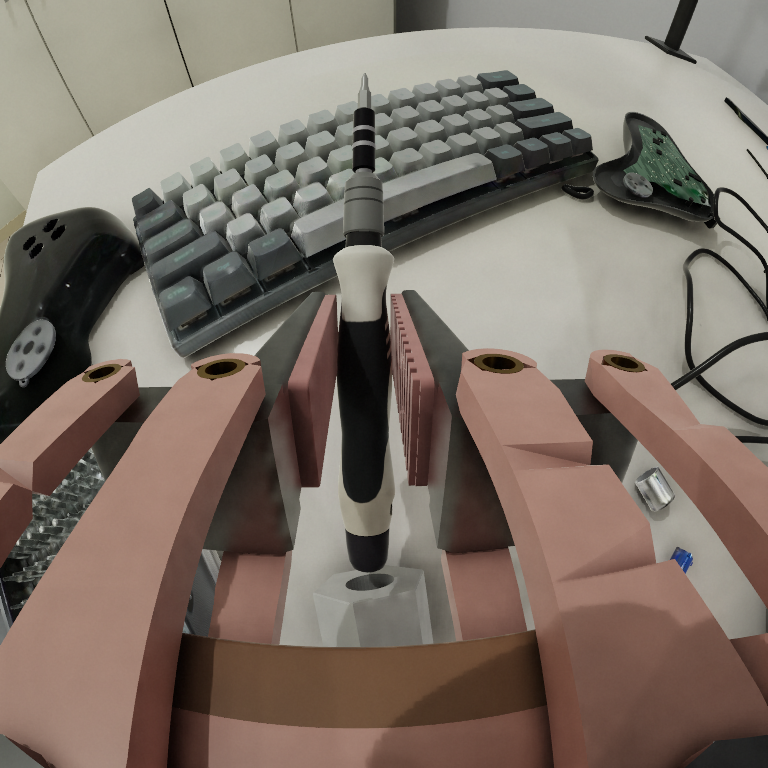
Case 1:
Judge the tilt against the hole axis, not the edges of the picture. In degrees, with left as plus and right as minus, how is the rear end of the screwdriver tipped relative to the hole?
-6.0°

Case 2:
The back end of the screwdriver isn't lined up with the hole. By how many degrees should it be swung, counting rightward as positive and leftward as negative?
-6.0°

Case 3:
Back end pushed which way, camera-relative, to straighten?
Away from the camera.

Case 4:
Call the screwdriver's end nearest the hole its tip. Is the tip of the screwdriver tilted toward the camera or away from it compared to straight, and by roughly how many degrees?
Away from the camera, 16.0°

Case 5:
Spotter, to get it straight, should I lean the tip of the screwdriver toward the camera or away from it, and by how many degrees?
Toward the camera, 16.0°

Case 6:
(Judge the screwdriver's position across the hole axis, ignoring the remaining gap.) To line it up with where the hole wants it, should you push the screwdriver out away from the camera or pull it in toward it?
Push out
